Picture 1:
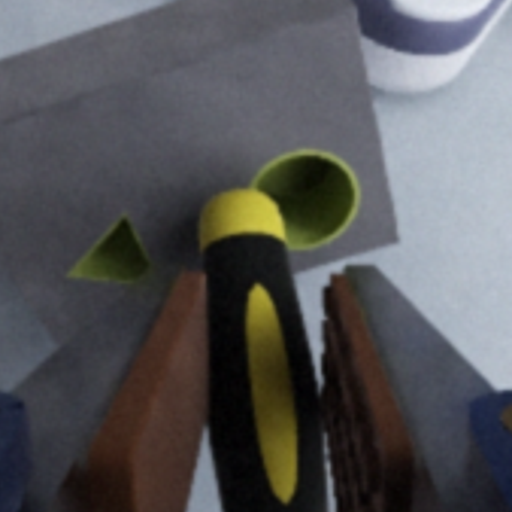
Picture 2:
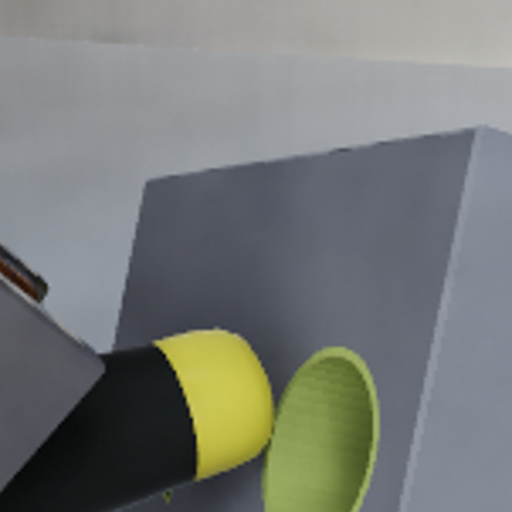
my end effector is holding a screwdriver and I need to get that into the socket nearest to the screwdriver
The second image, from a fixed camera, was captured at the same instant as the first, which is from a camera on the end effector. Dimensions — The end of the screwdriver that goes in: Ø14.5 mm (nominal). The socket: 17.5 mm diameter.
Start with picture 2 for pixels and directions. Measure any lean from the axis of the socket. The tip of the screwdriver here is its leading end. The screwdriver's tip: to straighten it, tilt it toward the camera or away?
Away, by 6°.
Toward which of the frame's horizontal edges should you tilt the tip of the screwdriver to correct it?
Toward the bottom edge
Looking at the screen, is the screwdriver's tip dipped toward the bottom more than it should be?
No
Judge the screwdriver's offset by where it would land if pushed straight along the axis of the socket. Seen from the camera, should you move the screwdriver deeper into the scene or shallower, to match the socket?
Shallower
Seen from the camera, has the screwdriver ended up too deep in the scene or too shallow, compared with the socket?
Too deep
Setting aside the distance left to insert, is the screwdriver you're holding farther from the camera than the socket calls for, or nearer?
Farther
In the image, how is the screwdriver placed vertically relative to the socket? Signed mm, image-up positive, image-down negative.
+5 mm
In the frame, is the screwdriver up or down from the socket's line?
It's up from the line in the frame.
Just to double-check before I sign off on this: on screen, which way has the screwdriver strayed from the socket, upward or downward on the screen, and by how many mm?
Upward, 5 mm
